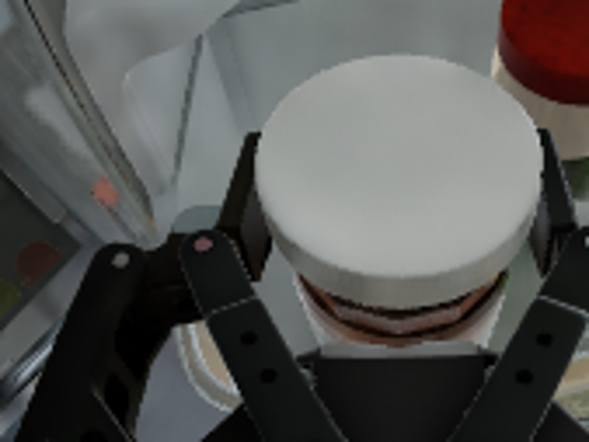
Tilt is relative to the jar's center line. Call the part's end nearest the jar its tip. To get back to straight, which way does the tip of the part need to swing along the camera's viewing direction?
Away from the camera
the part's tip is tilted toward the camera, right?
yes
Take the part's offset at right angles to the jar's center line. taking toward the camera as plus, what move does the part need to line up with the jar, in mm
-3 mm
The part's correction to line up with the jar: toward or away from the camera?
Away
